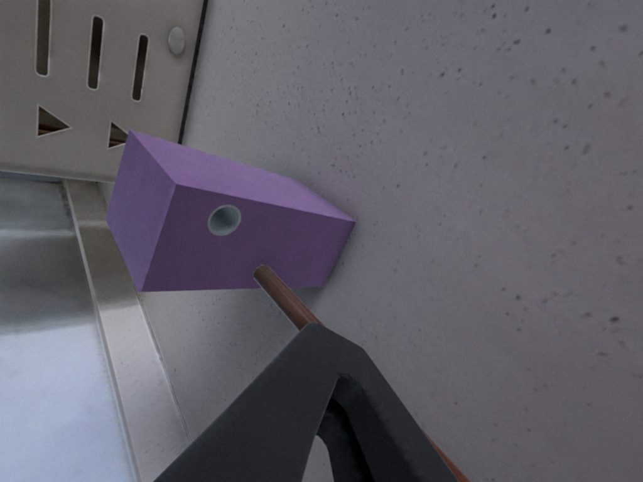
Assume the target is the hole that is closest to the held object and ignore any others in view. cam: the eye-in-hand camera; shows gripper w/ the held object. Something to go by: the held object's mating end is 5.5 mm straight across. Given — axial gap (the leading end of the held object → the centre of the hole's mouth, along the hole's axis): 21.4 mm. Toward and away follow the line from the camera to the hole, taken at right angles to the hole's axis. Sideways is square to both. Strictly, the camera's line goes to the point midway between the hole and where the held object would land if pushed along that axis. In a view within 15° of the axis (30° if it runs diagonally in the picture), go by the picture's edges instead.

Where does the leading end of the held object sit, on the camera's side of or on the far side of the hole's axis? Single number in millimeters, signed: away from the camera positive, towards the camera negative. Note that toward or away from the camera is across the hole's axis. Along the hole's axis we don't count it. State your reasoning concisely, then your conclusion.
Leading end at (259, 270), hole at (224, 220)
Gap along the axis ≈ 21.4 mm
Pushed straight in, it lands at (223, 229)
Its miss has a component of 6.1 px away from the camera
Scale that way ≈ 2.72 px/mm
Offset = 6.1 / 2.72 = 2.2 mm
Final answer: +2.2
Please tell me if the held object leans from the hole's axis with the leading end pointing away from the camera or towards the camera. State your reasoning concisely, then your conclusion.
If it were straight, the held object would be seen about 48° from end-on
It's seen about 62° from end-on
Its back end leans 62 - 48 = 14° away from the camera, so its leading end points towards the camera
Final answer: towards
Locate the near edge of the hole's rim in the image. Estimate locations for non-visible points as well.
(216, 211)
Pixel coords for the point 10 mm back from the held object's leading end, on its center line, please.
(283, 297)
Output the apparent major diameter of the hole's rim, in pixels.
31 px
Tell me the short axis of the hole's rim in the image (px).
24 px
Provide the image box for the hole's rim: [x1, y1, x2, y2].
[210, 206, 238, 233]
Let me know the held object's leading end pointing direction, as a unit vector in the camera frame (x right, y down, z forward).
[-0.67, -0.63, 0.40]
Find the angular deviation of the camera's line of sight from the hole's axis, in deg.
38 degrees
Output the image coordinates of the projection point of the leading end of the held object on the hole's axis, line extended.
(261, 260)
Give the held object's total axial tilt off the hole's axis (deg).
14 degrees
